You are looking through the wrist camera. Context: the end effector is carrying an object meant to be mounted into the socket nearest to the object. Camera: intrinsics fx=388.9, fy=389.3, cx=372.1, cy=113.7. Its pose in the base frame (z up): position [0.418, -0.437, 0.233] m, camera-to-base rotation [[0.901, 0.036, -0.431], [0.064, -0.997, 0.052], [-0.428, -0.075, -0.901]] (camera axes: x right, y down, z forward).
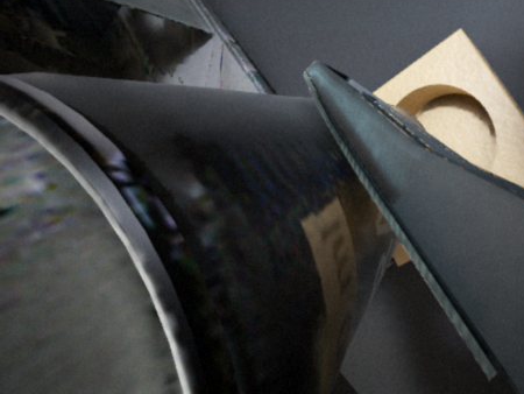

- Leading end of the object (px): (379, 158)
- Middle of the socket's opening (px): (436, 141)
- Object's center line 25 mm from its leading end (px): (367, 165)
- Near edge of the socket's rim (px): (497, 139)
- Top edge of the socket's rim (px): (434, 84)
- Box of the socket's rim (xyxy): [383, 84, 496, 200]
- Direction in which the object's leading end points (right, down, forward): [0.22, -0.01, 0.97]
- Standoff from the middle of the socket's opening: 7.1 mm
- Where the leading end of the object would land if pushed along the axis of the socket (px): (385, 157)
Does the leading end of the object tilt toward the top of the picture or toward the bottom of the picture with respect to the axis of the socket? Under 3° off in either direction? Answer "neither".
Up
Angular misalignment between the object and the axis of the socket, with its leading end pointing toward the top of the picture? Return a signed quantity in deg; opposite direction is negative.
6
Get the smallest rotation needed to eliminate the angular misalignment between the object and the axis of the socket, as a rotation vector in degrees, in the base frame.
[-4, -13, 0]
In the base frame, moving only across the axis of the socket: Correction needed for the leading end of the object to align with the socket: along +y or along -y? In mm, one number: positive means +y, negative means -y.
9.6
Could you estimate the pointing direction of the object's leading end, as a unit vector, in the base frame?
[-0.22, 0.08, -0.97]
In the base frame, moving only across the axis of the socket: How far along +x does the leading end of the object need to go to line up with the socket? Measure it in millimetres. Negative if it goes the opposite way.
25.5
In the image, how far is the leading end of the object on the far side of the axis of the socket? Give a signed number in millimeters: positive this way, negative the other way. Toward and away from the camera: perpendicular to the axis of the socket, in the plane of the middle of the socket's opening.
26.3
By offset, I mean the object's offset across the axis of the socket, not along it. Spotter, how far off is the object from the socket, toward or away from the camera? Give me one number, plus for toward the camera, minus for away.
-26.3 mm
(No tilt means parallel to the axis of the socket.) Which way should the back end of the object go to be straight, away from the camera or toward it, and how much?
Away from the camera, 12 degrees.
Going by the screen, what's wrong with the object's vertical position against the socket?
It's low
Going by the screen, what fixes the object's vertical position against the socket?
Bring it higher
